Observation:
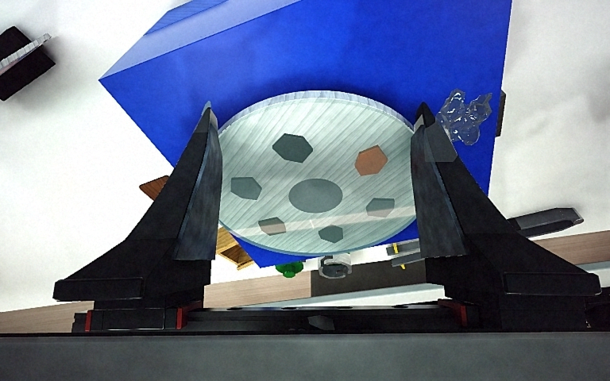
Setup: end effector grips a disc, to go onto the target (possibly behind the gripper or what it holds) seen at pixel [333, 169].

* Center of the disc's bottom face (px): (315, 188)
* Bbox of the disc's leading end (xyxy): [203, 90, 428, 245]
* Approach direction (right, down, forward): [-0.01, -0.71, 0.70]
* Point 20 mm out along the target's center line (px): (336, 194)
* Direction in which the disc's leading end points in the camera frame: [0.00, -0.76, 0.66]
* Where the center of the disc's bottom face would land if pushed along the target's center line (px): (315, 181)
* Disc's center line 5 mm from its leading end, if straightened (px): (315, 194)
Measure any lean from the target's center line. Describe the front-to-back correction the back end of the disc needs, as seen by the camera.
Leaning toward the camera
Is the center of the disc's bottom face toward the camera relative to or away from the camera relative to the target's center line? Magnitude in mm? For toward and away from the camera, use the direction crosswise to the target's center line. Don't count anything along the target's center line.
8.2 mm away
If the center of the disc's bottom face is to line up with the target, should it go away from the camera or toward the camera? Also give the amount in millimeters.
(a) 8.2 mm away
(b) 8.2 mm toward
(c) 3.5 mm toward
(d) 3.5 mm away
b
